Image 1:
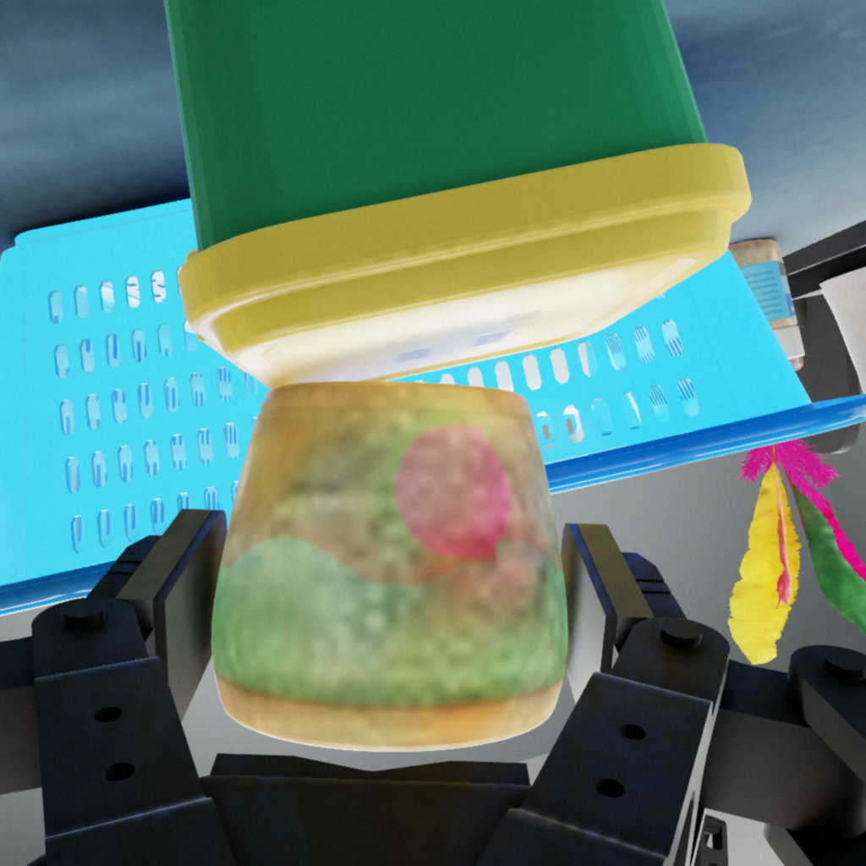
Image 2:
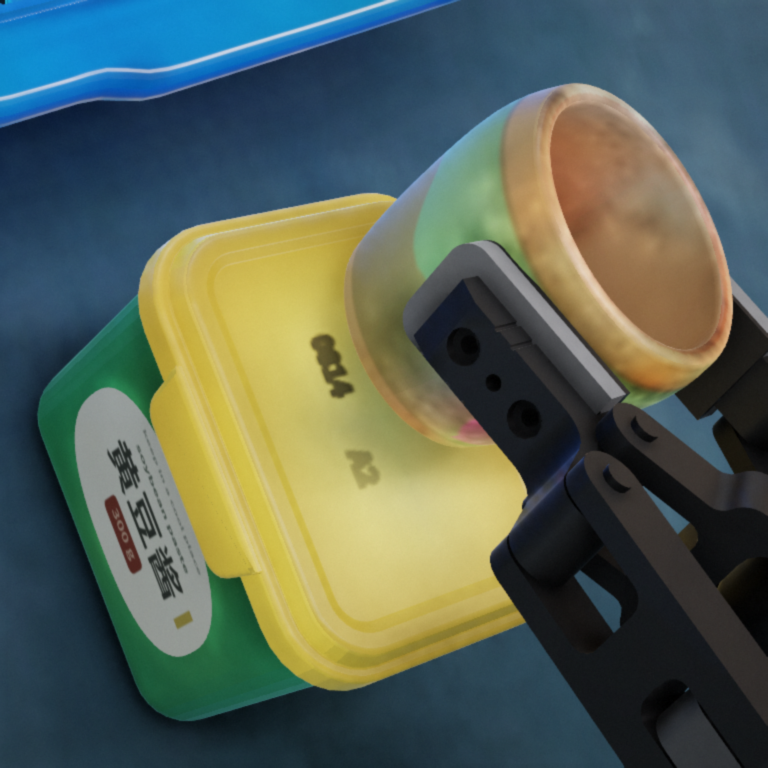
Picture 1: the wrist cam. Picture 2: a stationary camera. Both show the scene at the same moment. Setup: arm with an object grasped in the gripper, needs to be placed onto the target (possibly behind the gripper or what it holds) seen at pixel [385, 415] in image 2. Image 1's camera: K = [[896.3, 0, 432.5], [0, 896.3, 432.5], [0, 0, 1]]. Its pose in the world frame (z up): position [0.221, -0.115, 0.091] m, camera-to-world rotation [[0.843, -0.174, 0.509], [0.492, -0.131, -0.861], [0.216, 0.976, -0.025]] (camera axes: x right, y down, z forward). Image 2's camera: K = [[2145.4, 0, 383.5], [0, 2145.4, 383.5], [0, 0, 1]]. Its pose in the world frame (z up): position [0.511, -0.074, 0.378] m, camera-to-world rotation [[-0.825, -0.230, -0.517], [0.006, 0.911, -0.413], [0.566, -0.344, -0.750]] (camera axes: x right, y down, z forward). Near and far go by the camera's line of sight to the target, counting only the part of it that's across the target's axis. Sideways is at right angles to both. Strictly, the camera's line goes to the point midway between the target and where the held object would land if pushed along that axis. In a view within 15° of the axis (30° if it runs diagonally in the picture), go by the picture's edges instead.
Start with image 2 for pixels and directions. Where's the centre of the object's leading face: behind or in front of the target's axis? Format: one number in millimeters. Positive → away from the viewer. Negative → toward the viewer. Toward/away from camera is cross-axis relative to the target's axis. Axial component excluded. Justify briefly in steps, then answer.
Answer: Image 2: leading end at (421, 341), target at (385, 415)
Image 1: leading end at (397, 392), target at (459, 341)
Let g be the gap along the axis, d the offset away from image 2's camera, and s the offset downward in image 2
s ≈ -8.5 mm
In image 2 it looks 13.1 mm out along the axis: 0.66 g + 0.75 d + 0.01 s = 13.1
In image 1 it looks 6.1 mm out along the axis: 0.99 g + 0.01 d - 0.12 s = 6.1
Solving: g = 5.0 mm, d = 13.2 mm
=> 13.2
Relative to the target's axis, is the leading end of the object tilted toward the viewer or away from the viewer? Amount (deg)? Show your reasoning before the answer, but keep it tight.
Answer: If it were straight, the object would be seen about 43° from end-on
It's seen about 57° from end-on
Its tail end leans 57 - 43 = 14° away from the viewer, so its leading end points toward the viewer
=> Toward, 14°
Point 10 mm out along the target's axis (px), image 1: (473, 402)
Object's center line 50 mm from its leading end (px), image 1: (390, 684)
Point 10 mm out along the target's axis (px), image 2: (416, 397)
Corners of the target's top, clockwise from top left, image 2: (164, 240), (428, 189), (590, 576), (335, 674)
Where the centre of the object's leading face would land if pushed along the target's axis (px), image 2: (406, 350)
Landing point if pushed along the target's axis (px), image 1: (391, 364)
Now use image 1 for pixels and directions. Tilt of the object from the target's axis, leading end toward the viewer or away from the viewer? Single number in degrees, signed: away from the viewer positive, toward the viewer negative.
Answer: 1
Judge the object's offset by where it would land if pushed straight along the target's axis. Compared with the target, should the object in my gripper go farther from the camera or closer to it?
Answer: It should go closer to the camera.
